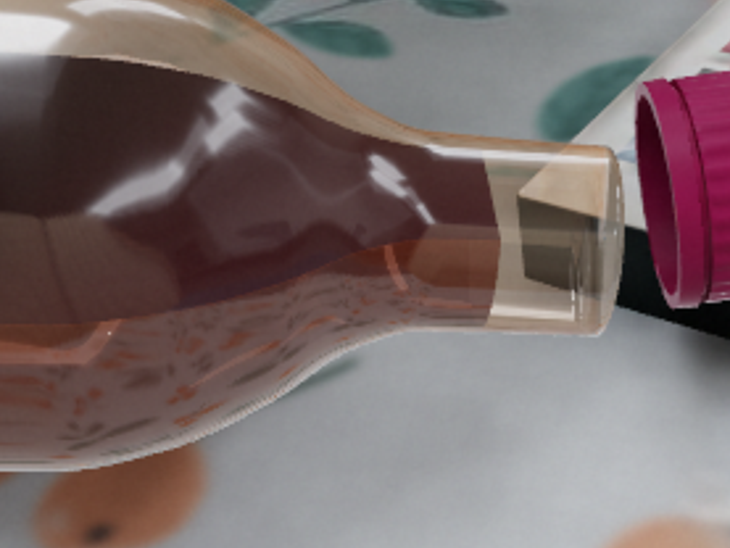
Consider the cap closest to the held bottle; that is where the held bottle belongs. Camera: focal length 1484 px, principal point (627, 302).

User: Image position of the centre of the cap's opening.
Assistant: (657, 196)
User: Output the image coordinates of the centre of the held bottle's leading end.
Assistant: (600, 241)
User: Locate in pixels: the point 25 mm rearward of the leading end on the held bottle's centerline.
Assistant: (411, 230)
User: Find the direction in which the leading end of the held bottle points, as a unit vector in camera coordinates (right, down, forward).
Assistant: [0.96, 0.04, 0.27]
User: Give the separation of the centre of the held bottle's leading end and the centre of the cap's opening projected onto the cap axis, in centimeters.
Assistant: 0.9
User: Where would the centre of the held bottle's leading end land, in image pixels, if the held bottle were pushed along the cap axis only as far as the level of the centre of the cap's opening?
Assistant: (664, 231)
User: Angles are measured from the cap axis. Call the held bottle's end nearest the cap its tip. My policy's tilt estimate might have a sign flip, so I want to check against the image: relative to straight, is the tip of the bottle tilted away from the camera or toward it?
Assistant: The tip is tilted away from the camera.
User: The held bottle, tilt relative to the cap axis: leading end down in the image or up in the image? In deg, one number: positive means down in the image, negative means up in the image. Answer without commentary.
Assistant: 12
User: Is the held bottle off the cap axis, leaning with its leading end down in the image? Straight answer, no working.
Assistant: Yes
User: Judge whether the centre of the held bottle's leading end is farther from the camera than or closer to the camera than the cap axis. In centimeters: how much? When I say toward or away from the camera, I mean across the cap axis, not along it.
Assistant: Unclear from this view: somewhere between 0.5 cm closer and 0.5 cm farther. I'd look again from closer, or from another side.
